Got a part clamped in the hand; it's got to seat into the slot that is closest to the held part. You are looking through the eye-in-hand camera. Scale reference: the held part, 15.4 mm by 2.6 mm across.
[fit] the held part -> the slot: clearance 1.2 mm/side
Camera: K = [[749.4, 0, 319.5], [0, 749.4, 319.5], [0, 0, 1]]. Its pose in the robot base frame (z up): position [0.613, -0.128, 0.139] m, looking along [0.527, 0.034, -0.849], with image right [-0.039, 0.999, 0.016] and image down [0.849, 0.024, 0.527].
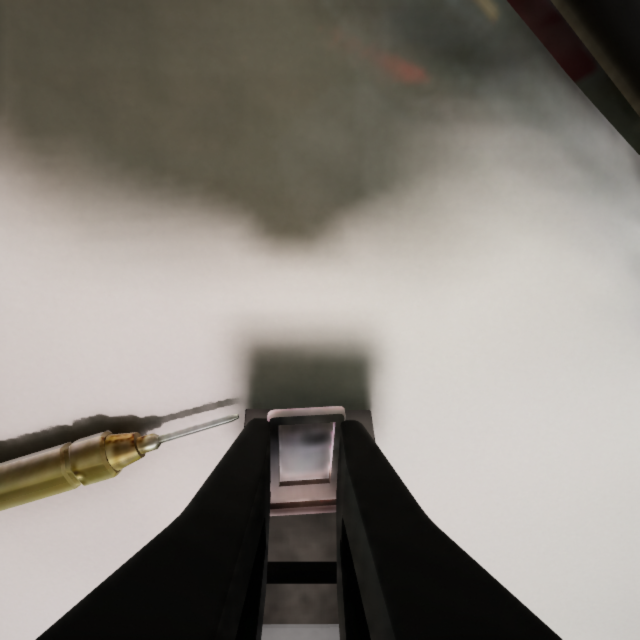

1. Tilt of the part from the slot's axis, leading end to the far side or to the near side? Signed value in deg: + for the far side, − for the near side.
2
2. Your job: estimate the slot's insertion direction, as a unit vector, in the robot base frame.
[1.00, 0.00, 0.00]
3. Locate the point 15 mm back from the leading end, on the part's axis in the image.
(300, 441)
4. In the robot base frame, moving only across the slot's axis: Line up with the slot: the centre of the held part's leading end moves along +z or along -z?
-z
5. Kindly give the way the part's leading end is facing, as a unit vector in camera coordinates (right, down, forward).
[0.02, 0.83, 0.55]
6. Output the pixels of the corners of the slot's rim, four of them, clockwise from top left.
(263, 561), (359, 561), (361, 583), (262, 583)
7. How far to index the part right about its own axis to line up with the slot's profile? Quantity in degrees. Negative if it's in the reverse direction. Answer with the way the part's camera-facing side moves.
-2
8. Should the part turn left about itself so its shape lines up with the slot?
Yes
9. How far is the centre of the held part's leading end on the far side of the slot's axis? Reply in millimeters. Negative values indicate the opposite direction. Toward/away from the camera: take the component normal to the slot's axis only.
-3.0
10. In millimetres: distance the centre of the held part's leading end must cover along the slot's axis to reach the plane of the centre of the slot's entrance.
19.0 mm
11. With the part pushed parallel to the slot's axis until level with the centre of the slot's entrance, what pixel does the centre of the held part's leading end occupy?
(300, 585)
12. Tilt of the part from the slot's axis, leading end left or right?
Right
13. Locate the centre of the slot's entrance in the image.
(312, 572)
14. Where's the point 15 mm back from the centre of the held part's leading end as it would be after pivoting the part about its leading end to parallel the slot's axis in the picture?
(305, 439)
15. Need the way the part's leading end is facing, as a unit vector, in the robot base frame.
[1.00, 0.06, -0.03]
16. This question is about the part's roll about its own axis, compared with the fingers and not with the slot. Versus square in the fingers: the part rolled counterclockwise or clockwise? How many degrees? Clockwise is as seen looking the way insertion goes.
4° counterclockwise
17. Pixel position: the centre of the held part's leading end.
(303, 509)
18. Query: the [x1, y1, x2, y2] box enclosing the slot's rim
[262, 561, 361, 583]
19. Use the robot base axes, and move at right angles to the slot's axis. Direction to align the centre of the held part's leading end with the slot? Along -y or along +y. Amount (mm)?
2.1 mm +y
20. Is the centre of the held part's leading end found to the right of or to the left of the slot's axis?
Left
